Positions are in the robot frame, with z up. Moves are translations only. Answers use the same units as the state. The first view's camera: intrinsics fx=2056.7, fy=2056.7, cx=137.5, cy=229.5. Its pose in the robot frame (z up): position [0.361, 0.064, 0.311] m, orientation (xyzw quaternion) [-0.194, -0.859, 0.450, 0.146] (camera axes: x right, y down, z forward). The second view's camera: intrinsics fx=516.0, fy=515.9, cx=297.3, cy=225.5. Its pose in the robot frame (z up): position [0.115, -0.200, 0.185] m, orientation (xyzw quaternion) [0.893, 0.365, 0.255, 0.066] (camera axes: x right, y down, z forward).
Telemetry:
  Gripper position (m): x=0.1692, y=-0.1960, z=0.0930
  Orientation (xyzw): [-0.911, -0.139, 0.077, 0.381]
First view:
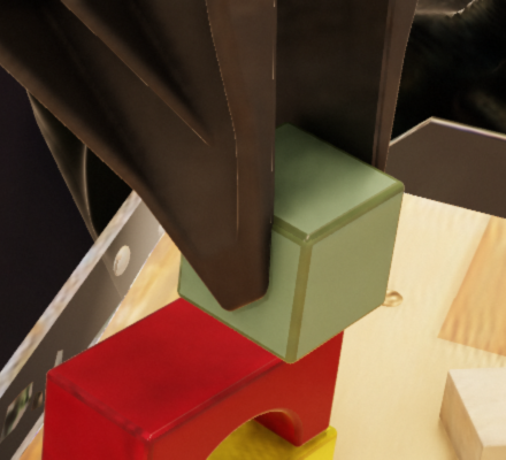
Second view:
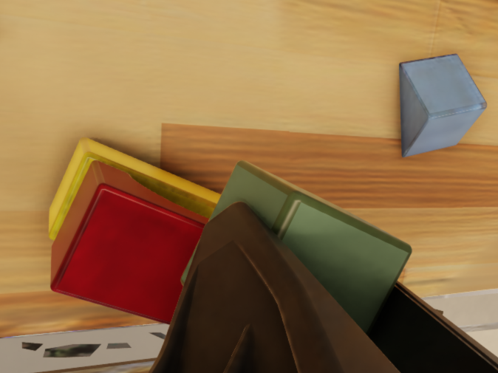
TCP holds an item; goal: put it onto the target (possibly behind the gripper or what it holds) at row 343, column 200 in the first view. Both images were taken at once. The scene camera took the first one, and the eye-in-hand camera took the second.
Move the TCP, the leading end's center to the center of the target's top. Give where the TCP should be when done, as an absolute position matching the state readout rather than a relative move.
x=0.1732, y=-0.2161, z=0.0699

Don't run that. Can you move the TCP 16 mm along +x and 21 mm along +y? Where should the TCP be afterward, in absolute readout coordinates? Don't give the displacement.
x=0.1852, y=-0.1750, z=0.0930
